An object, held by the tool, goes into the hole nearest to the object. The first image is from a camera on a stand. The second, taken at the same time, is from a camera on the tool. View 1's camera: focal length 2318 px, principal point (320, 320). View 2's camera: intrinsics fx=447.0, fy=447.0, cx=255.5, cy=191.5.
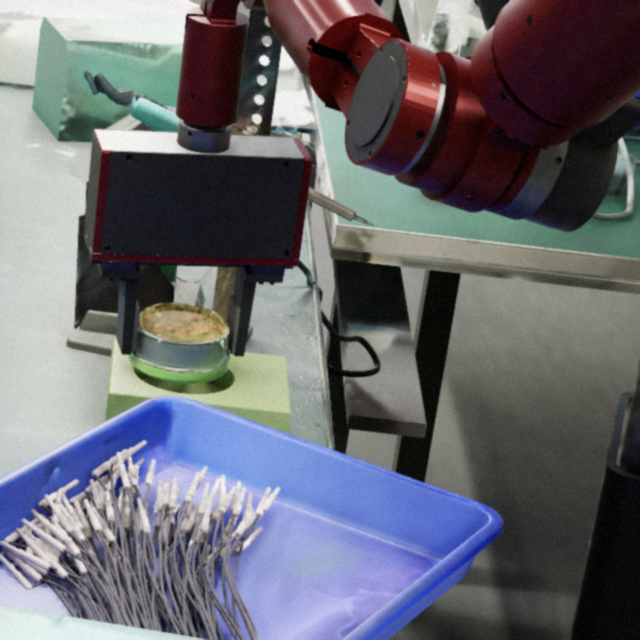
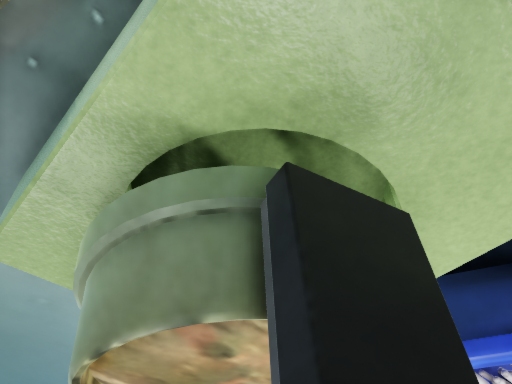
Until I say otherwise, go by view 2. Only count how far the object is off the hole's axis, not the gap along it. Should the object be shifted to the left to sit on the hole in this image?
No

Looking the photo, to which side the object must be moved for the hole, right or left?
Right

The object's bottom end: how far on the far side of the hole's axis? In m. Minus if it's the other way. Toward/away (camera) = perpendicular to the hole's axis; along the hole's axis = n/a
+0.001

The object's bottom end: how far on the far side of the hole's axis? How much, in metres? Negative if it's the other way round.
+0.001

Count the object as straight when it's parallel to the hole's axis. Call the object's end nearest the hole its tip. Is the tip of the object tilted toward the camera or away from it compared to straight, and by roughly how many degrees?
Toward the camera, 3.6°

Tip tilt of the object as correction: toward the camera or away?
As correction, the tip should be tilted 3.6° away from the camera.
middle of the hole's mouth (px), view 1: (184, 373)
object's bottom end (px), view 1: (178, 360)
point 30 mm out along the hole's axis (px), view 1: (188, 335)
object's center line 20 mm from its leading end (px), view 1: (181, 336)
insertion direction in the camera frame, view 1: [-0.14, 0.92, 0.36]
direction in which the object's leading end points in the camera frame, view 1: [-0.14, 0.89, 0.44]
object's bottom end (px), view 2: (232, 266)
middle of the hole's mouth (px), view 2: (259, 243)
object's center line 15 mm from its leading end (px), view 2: (235, 321)
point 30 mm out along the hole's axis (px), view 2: (261, 349)
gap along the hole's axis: 0.007 m
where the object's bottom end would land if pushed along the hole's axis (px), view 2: (233, 244)
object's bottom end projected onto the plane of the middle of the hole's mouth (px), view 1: (177, 369)

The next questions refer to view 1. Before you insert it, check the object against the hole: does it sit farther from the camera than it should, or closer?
Farther

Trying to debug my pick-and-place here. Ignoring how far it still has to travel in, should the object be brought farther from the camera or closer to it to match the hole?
Closer

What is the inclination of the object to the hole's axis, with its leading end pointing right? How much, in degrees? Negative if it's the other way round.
+0.2
